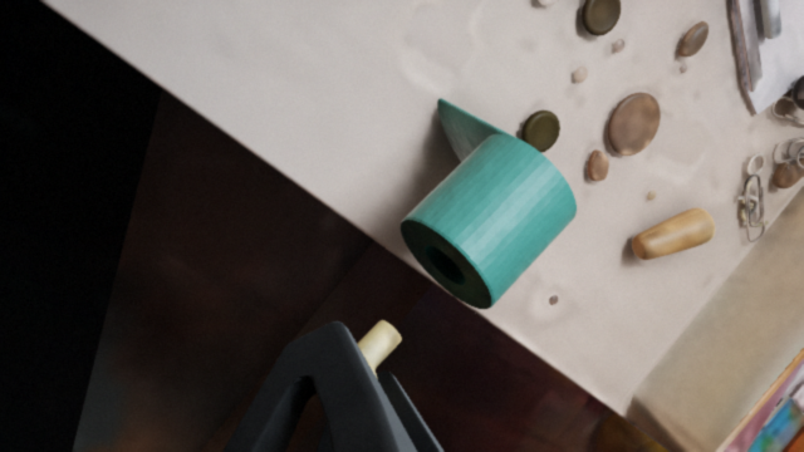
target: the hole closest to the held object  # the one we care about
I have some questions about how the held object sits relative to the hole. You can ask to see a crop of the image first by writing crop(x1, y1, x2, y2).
crop(310, 220, 510, 420)
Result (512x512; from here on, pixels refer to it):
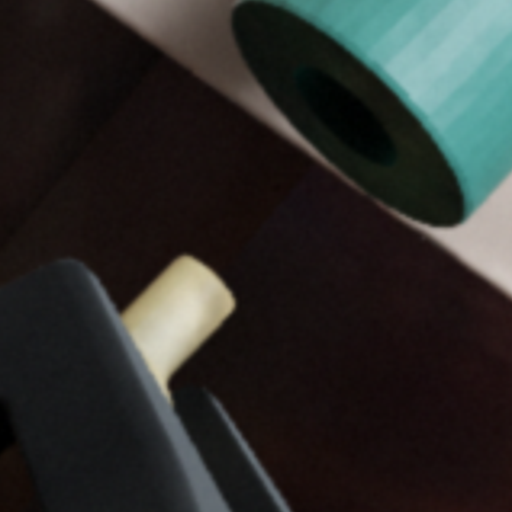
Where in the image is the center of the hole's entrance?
(344, 116)
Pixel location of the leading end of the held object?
(210, 278)
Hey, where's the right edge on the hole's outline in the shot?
(395, 164)
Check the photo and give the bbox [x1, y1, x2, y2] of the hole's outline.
[293, 65, 397, 166]
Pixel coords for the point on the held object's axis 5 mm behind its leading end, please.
(170, 319)
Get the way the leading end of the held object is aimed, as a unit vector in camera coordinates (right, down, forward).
[0.68, -0.66, 0.33]
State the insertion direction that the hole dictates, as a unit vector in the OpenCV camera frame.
[0.68, -0.66, 0.31]
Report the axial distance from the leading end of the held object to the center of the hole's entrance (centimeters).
1.79
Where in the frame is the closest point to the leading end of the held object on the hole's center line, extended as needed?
(204, 259)
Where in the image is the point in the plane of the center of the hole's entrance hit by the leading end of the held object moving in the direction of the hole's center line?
(347, 138)
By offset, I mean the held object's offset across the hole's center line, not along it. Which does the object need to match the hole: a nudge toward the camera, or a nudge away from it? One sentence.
It needs a nudge toward the camera.
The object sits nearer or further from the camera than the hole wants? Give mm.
Further, 4.0 mm.
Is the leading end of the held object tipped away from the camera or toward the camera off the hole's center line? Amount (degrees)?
1 degree away
